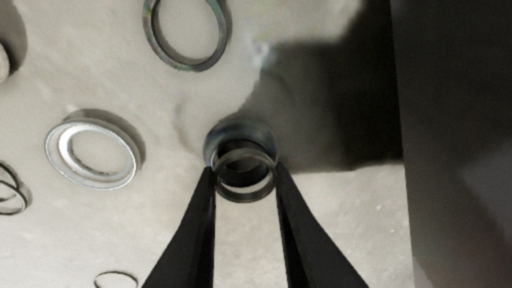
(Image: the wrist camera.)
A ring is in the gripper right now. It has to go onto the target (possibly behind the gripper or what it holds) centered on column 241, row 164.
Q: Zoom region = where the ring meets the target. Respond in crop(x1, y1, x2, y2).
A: crop(160, 90, 290, 220)
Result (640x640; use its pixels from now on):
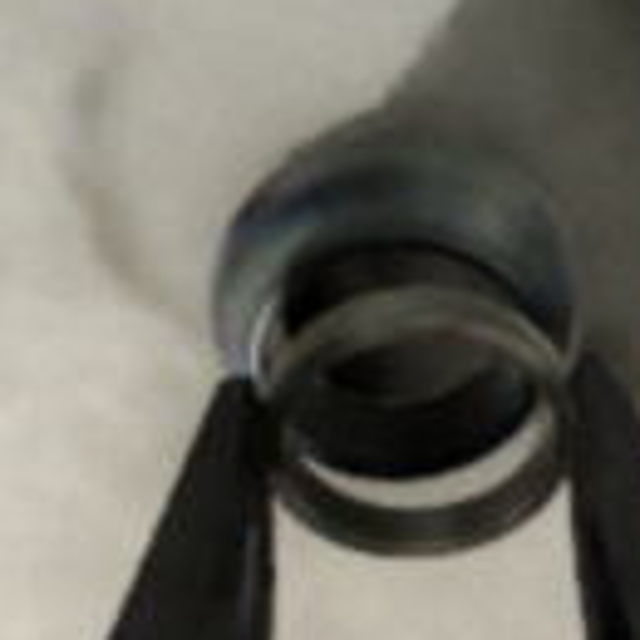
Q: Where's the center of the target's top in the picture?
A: (399, 366)
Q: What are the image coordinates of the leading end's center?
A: (418, 414)
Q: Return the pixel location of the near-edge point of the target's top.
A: (392, 224)
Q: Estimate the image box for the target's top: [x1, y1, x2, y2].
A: [240, 223, 553, 487]
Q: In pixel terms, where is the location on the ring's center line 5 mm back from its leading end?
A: (420, 443)
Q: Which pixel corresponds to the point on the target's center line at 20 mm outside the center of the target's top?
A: (402, 479)
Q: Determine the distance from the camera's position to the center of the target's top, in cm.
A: 10.9 cm
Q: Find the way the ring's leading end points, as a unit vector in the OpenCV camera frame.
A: [-0.09, -0.52, 0.85]
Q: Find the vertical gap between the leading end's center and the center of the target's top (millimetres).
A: 5 mm
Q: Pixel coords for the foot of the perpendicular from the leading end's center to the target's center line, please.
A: (399, 389)
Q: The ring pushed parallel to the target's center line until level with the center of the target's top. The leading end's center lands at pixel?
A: (417, 390)
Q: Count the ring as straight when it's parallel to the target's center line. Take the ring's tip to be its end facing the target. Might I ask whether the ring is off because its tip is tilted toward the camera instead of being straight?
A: Yes
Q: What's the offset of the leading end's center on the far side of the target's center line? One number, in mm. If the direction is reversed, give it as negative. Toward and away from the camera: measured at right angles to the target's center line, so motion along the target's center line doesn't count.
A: 4
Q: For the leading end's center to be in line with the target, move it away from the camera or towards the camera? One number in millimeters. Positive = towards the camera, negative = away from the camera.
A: 4
